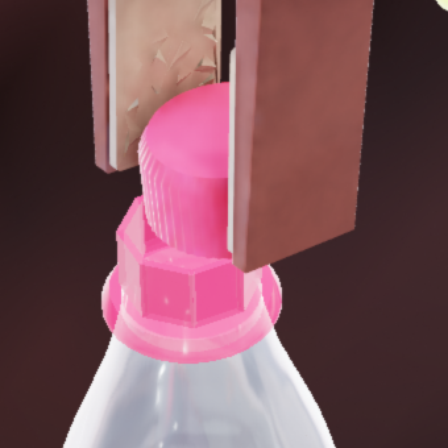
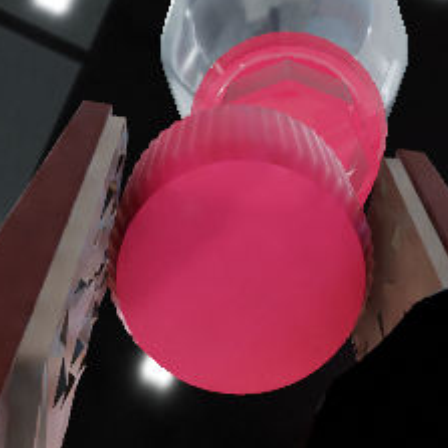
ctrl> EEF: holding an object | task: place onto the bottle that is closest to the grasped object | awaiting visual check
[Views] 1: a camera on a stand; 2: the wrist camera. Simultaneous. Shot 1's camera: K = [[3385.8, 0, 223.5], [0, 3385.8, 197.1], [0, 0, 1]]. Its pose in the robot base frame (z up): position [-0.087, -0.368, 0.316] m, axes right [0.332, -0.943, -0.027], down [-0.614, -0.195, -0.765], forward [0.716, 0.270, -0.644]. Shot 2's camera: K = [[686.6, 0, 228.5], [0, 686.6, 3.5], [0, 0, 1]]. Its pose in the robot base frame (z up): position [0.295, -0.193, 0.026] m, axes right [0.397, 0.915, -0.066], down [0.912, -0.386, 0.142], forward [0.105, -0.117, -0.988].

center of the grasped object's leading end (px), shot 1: (233,203)
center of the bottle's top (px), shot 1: (188,227)
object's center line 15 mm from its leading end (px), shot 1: (226,134)
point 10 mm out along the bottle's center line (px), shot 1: (186,183)
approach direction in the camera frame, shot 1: [0.03, 0.76, 0.64]
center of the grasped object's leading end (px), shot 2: (238,215)
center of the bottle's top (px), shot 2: (289,166)
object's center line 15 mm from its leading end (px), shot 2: (240,275)
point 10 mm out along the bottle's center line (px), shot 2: (290,196)
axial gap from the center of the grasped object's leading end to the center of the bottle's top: 6 mm
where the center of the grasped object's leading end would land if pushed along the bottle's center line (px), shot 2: (240,195)
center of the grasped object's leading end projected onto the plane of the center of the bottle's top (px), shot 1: (234,231)
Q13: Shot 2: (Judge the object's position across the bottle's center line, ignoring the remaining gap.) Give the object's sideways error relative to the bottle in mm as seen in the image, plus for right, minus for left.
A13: -7 mm
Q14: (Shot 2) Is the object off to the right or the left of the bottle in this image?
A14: The left
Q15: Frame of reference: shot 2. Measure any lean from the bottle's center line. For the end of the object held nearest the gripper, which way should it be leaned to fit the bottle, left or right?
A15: left
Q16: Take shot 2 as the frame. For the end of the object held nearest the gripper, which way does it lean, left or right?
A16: right
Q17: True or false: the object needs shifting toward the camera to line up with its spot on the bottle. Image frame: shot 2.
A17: True
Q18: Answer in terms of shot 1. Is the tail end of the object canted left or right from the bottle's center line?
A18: left
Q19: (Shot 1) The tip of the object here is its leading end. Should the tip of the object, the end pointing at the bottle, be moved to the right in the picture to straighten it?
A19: No
